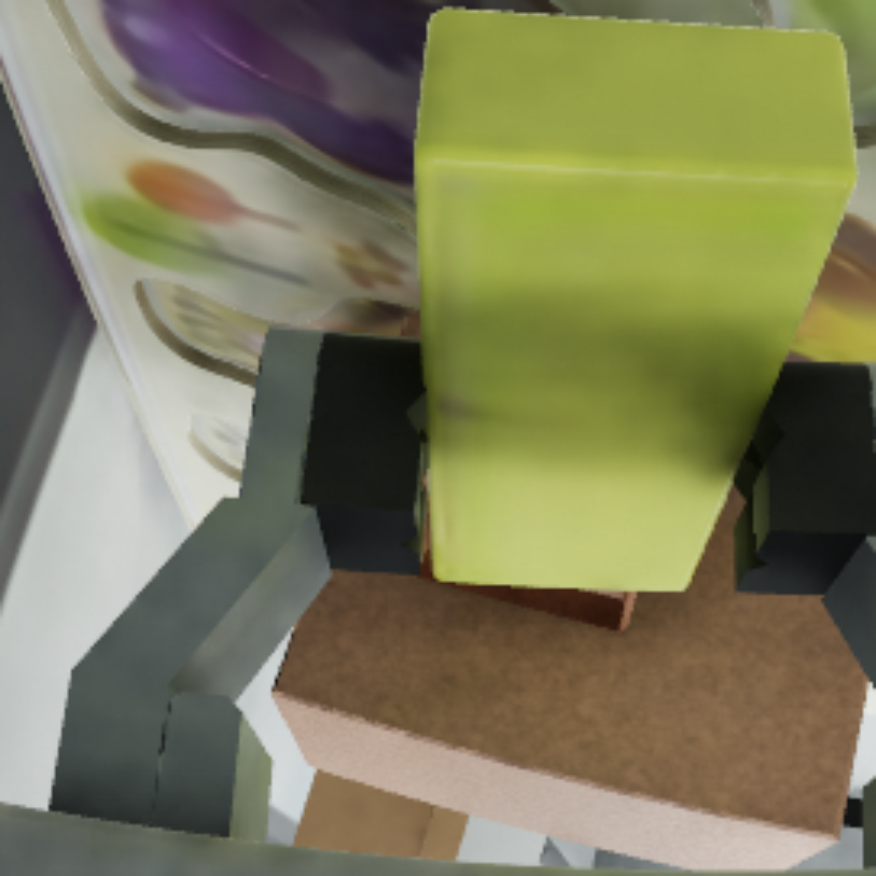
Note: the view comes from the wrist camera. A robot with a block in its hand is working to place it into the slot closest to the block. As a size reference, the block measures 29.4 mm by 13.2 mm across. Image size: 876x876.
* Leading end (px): (561, 538)
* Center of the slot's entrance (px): (522, 552)
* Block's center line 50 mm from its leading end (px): (595, 349)
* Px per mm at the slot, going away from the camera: 7.4
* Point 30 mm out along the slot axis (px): (534, 467)
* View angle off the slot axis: 18 deg
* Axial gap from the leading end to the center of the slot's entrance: 13.1 mm
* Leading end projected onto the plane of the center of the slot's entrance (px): (554, 570)
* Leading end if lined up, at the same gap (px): (527, 518)
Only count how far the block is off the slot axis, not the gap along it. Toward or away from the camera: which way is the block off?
Toward the camera
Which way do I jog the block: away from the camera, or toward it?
away
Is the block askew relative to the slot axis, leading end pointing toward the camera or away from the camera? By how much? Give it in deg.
Toward, 1 deg
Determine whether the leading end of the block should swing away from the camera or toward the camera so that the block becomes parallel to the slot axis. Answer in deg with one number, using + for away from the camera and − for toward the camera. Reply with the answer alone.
1
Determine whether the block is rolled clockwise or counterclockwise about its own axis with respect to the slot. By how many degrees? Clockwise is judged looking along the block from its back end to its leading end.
Counterclockwise, 13 deg
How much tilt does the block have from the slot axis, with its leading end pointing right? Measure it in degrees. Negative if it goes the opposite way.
0
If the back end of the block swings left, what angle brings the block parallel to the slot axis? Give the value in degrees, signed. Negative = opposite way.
0
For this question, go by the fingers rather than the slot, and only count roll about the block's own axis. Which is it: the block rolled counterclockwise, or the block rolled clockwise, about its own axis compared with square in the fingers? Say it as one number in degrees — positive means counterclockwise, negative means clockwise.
1
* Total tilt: 1 deg
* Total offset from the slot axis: 4.7 mm
